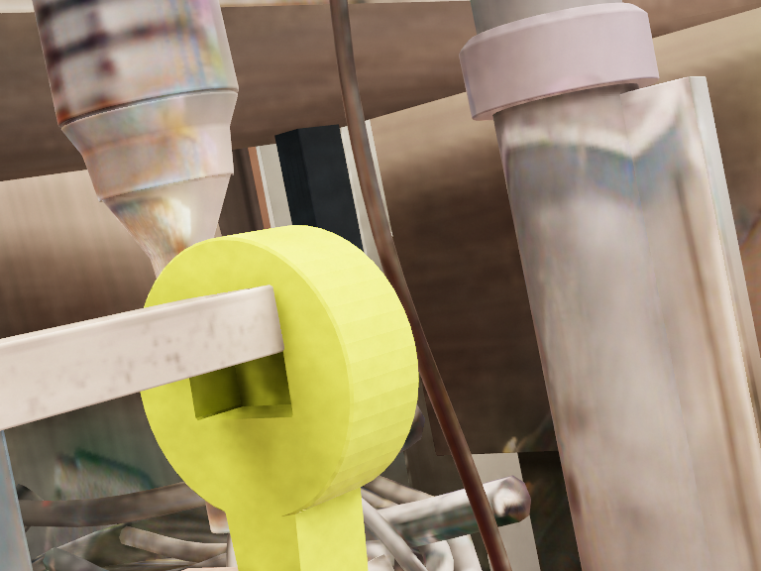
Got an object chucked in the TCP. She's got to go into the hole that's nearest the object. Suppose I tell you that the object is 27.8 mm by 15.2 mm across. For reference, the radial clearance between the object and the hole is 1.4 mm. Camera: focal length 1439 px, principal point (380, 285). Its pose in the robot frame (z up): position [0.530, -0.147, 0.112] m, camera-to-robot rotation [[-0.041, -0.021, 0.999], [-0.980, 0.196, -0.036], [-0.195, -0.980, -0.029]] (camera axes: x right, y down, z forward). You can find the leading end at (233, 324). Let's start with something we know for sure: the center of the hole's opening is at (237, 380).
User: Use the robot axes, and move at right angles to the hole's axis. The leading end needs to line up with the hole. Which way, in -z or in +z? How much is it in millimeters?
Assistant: 12.9 mm -z

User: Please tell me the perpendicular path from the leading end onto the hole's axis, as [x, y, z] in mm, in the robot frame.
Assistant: [1.6, 2.0, -12.9]

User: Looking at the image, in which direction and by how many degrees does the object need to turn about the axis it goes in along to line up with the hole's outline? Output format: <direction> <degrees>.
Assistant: clockwise 3

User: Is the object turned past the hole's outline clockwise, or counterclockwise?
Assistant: counterclockwise

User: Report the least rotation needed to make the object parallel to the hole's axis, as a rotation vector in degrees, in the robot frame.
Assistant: [0, 0, -1]

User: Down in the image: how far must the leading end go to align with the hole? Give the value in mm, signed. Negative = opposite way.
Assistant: 12.7

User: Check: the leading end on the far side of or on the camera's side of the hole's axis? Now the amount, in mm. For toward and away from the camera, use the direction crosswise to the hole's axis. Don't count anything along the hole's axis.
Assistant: 3.6 mm to the camera's side

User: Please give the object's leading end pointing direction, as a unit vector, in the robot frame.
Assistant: [0.78, -0.62, 0.00]

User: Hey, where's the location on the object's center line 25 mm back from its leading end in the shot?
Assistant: (156, 343)

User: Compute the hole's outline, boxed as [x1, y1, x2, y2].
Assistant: [184, 338, 293, 420]

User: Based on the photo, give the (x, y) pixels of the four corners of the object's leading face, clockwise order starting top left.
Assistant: (183, 299), (272, 284), (285, 351), (195, 363)

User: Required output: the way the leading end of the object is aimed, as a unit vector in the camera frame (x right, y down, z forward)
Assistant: [0.58, -0.14, 0.81]

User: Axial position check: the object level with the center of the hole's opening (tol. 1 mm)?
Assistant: yes

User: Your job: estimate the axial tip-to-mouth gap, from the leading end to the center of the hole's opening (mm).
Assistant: 0.3

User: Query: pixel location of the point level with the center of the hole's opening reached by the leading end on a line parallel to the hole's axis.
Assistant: (234, 324)

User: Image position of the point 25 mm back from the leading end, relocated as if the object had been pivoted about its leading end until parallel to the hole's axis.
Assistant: (155, 343)
